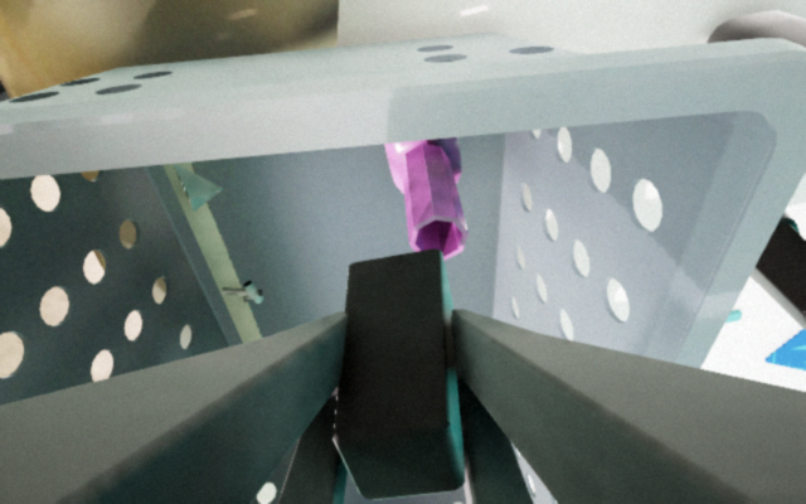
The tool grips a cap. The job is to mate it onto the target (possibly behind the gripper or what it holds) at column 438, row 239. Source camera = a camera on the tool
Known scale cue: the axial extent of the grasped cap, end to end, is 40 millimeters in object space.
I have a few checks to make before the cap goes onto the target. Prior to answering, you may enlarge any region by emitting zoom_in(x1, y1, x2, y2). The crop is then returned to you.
zoom_in(140, 4, 640, 504)
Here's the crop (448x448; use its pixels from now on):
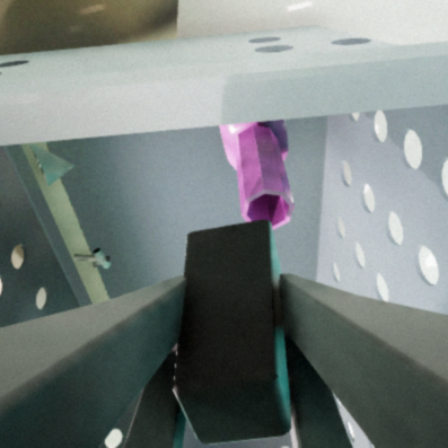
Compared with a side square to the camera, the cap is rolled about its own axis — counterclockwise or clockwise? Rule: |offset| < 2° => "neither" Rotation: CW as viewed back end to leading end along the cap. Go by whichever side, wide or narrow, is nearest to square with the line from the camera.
counterclockwise
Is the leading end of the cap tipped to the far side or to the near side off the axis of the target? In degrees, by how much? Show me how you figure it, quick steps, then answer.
If it were straight, the cap would be seen about 45° from end-on
It's seen about 39° from end-on
Its back end leans 45 - 39 = 6° to the near side, so its leading end points to the far side
Answer: far side, 6°
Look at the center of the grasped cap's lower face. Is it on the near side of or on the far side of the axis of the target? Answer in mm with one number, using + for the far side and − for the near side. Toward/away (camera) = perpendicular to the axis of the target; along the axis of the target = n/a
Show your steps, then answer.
Leading end at [236, 259], target at [267, 210]
Gap along the axis ≈ 22.0 mm
Pushed straight on, it lands at [232, 203]
Its miss has a component of 12.4 px to the near side
Scale that way ≈ 2.82 px/mm
Offset = 12.4 / 2.82 = 4.4 mm
Answer: -4.4
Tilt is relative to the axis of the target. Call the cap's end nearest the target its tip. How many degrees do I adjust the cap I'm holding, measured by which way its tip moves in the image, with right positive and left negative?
-3°
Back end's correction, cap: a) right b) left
a
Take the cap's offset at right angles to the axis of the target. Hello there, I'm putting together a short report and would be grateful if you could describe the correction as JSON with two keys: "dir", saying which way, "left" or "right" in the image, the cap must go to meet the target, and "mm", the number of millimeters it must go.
{"dir": "right", "mm": 9.6}
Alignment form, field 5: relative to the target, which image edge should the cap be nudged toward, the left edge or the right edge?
Right edge
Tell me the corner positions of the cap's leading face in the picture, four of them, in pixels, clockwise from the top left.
[185, 232], [270, 218], [283, 283], [206, 295]
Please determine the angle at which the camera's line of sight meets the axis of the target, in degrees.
39°
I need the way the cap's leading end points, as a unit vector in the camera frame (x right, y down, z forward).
[0.01, -0.55, 0.83]
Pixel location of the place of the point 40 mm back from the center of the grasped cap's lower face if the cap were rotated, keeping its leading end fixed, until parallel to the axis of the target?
[249, 430]
